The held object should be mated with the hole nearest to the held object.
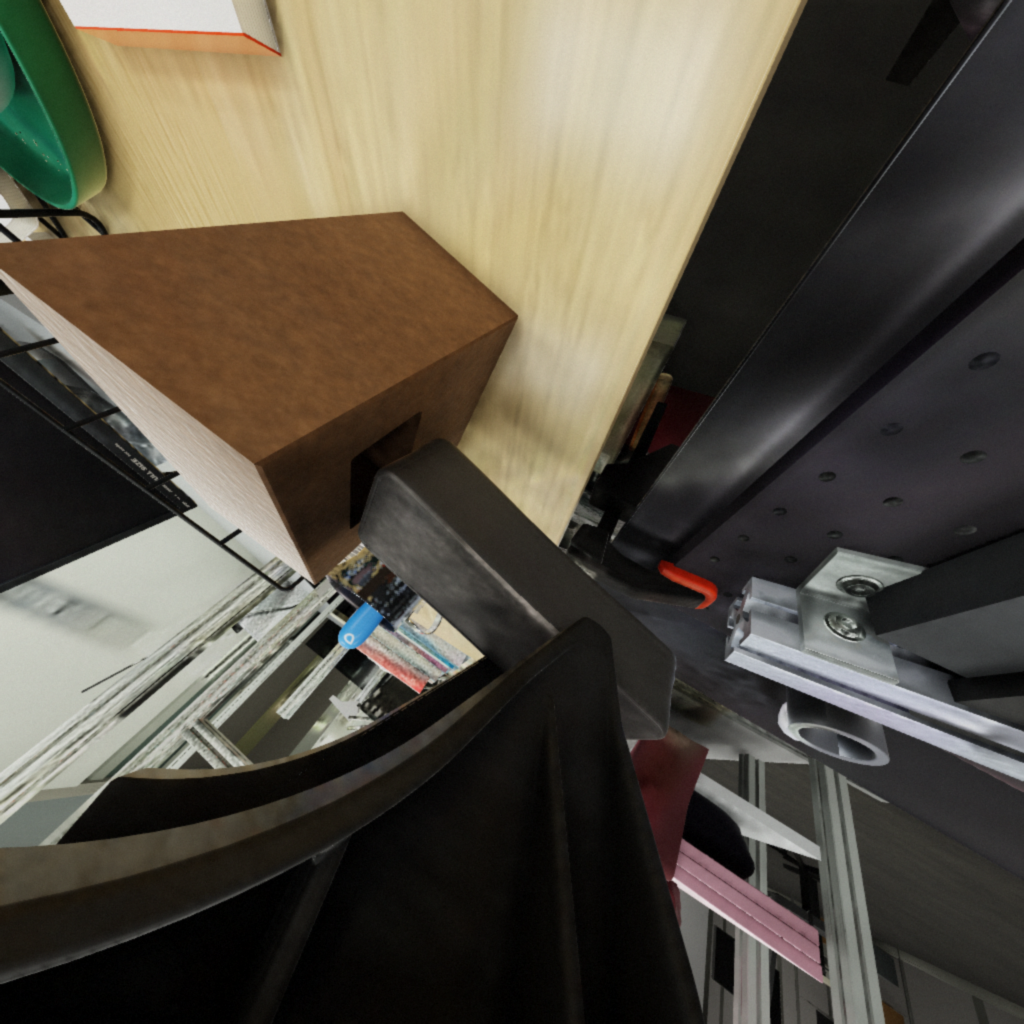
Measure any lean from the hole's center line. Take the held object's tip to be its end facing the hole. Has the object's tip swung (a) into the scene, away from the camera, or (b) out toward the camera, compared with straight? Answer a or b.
a
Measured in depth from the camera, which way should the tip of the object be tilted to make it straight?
Toward the camera
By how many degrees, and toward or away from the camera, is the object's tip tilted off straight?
2.9 degrees, away from the camera.
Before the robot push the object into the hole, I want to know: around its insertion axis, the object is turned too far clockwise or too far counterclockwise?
Too far clockwise
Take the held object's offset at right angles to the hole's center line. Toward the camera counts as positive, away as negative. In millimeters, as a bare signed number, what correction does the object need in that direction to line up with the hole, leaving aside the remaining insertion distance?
3.0
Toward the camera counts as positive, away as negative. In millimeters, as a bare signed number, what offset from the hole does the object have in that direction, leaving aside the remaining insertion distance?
-3.0
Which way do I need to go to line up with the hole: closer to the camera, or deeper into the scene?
Closer to the camera.
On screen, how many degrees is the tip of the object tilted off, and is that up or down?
4.6°, up
